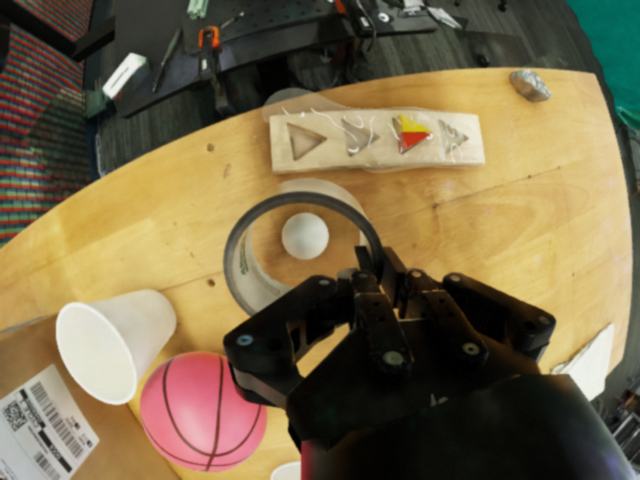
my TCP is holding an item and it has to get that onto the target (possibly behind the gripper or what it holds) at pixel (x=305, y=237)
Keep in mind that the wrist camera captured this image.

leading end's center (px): (304, 240)
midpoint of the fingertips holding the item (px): (371, 259)
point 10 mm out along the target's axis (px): (305, 238)
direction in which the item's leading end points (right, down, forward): [0.00, -0.35, 0.94]
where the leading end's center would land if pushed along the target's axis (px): (304, 238)
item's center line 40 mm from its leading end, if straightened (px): (304, 246)

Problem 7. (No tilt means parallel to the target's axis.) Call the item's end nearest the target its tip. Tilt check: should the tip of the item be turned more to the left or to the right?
left

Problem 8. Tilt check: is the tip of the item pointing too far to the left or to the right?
right

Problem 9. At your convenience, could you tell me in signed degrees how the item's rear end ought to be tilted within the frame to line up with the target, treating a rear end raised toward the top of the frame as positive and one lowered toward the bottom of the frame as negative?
+16°

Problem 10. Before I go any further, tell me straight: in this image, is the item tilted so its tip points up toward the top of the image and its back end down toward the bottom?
Yes
